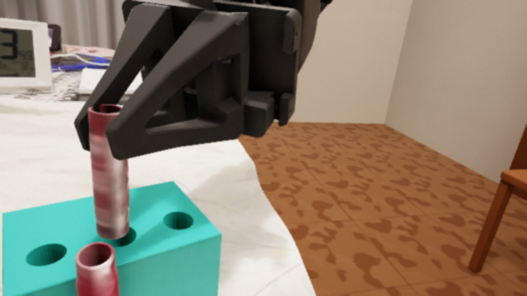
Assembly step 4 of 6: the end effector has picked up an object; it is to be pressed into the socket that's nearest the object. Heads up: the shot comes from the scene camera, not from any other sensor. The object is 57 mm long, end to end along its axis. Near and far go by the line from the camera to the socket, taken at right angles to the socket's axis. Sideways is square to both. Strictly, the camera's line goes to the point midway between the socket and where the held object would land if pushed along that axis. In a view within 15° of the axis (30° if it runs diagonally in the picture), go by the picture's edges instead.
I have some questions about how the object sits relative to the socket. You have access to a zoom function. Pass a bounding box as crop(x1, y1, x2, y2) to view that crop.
crop(30, 130, 190, 290)
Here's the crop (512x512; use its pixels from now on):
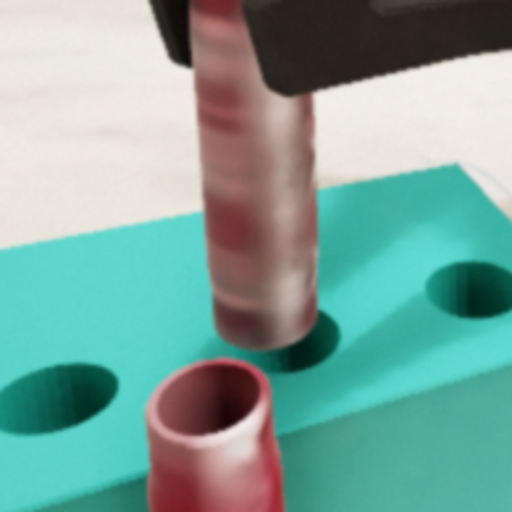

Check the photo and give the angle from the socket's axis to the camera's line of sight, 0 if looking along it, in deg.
56

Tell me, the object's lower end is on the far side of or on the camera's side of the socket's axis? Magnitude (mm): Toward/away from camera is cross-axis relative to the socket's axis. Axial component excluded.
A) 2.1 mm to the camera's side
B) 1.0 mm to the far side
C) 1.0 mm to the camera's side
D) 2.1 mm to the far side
C

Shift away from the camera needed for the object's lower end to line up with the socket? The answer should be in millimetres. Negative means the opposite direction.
1.0

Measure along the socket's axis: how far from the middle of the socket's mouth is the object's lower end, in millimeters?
3.9 mm

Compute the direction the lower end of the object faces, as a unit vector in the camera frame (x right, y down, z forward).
[-0.12, 0.92, 0.36]

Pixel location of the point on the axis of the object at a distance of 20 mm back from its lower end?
[260, 197]

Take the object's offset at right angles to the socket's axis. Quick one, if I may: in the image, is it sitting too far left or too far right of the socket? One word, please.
left

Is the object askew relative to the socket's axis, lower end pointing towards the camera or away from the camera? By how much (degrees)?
1° away

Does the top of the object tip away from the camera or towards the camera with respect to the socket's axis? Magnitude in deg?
1° towards

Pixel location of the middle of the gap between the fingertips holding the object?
[212, 37]

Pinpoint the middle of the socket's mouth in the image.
[286, 337]

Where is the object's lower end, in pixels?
[266, 321]

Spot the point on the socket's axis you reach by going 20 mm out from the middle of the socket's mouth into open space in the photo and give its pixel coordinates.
[278, 215]

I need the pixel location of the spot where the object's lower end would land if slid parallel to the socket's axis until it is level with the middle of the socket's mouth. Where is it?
[268, 344]
